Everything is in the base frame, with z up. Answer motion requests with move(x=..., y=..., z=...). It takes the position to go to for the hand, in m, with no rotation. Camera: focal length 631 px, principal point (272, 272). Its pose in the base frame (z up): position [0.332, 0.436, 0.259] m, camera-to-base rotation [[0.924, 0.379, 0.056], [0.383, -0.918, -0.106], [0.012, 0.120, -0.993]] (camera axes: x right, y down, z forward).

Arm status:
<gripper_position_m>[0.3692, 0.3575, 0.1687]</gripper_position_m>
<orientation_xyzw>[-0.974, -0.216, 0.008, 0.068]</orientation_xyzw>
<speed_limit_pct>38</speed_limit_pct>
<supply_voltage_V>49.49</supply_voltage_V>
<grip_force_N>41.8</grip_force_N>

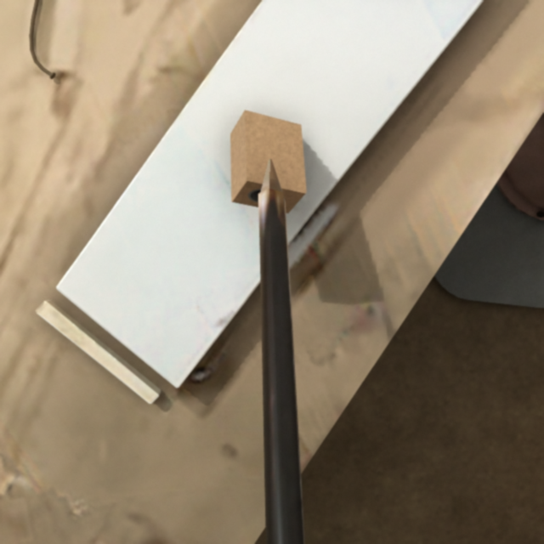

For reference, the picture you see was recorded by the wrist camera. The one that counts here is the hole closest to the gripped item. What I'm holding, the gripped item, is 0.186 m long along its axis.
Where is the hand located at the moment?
[0.3692, 0.3575, 0.1687]

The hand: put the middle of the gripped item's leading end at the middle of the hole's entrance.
move(x=0.3707, y=0.3466, z=0.1520)
